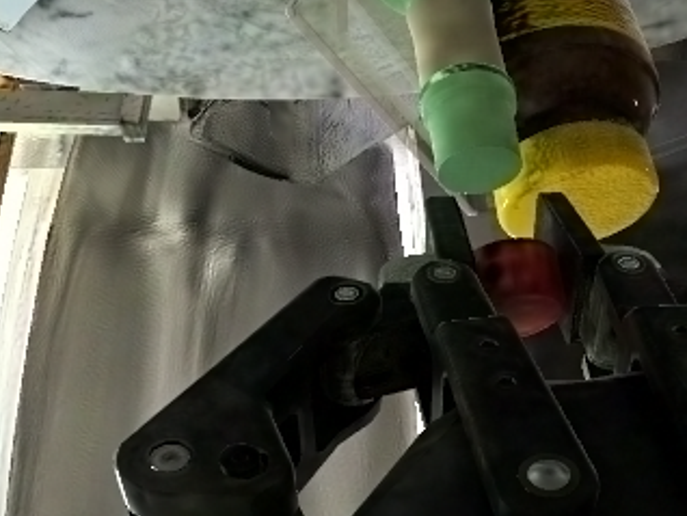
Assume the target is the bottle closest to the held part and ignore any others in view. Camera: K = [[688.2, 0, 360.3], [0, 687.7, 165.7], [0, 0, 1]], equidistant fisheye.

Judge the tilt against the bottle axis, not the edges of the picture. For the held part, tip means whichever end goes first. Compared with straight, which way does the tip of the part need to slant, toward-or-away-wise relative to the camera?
Toward the camera
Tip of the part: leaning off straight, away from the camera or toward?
Away
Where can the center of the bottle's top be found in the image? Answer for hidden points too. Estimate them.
(480, 171)
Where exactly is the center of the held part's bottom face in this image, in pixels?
(505, 266)
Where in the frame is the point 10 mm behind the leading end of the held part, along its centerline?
(512, 304)
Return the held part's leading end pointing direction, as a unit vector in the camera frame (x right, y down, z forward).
[-0.04, -0.76, 0.64]
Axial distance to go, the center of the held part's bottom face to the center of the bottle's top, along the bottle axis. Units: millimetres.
27 mm
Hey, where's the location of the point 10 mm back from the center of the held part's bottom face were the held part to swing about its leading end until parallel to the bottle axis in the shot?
(512, 306)
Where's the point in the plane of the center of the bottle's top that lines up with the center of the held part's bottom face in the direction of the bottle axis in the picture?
(489, 170)
